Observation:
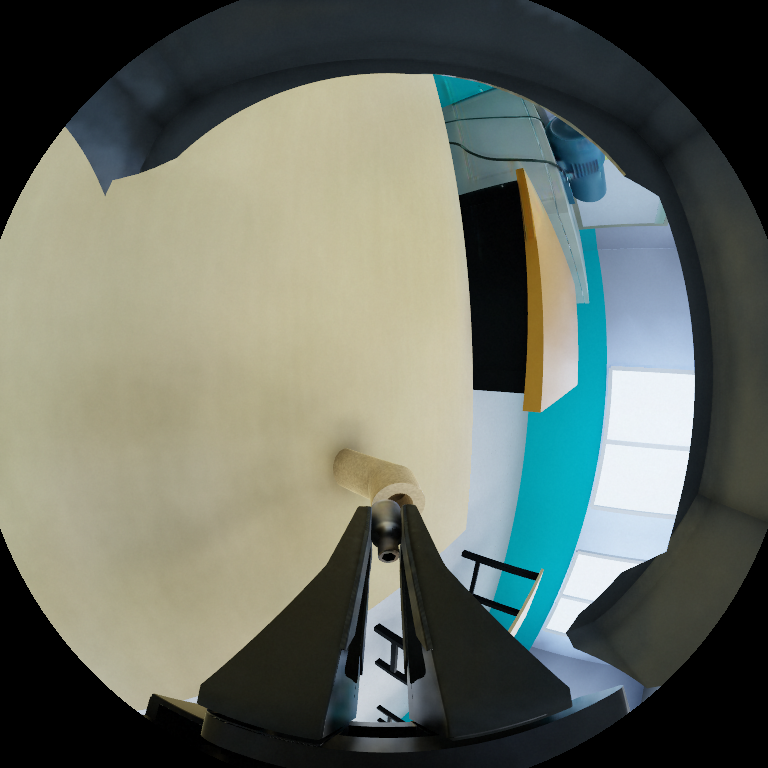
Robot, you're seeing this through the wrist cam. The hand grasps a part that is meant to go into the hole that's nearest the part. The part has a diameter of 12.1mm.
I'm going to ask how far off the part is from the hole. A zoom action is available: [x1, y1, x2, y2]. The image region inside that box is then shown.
[280, 440, 440, 600]
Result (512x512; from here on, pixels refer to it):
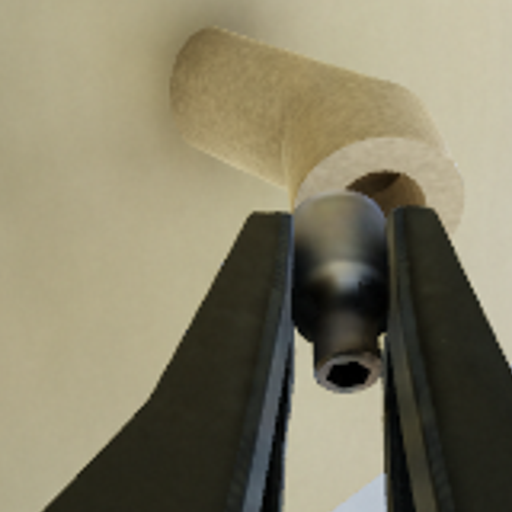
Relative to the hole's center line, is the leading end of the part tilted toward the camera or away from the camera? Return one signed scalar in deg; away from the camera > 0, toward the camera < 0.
-6
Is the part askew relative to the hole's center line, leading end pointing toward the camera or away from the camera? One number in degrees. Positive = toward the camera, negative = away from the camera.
6
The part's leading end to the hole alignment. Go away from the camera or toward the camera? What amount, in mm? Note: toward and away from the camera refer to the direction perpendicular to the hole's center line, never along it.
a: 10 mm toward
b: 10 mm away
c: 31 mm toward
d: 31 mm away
b
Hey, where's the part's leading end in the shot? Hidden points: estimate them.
x=335, y=224
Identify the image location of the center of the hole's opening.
x=380, y=210
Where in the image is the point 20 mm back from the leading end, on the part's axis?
x=346, y=350
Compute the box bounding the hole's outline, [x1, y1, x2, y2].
[332, 170, 426, 248]
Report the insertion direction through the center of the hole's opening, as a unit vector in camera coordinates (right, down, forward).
[-0.12, -0.17, 0.98]
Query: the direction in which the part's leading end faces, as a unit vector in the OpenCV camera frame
[-0.05, -0.28, 0.96]
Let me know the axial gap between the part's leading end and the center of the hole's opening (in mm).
14 mm
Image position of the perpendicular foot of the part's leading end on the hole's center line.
x=399, y=272
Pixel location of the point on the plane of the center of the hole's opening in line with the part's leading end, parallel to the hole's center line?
x=322, y=164
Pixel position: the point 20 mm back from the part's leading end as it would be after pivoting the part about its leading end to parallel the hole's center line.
x=360, y=333
